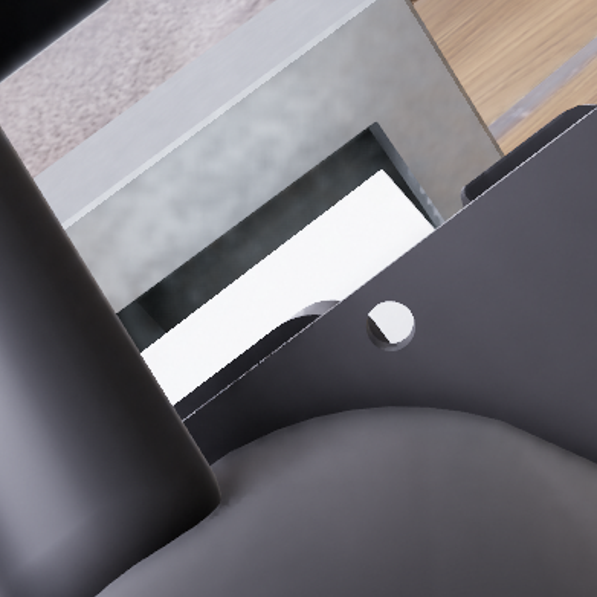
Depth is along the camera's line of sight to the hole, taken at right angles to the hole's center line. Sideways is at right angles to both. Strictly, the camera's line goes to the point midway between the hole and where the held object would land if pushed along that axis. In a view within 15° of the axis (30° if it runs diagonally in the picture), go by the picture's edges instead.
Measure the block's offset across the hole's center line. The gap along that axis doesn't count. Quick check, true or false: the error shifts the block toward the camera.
False

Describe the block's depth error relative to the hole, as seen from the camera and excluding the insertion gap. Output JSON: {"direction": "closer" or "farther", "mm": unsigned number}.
{"direction": "farther", "mm": 3.4}

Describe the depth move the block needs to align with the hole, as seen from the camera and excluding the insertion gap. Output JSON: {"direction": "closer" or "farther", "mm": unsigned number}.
{"direction": "closer", "mm": 3.4}

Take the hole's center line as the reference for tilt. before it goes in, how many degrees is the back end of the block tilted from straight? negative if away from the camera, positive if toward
-6°

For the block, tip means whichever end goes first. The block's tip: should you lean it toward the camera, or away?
away

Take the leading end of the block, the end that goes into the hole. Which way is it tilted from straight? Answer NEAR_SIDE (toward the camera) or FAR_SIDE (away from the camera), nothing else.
NEAR_SIDE
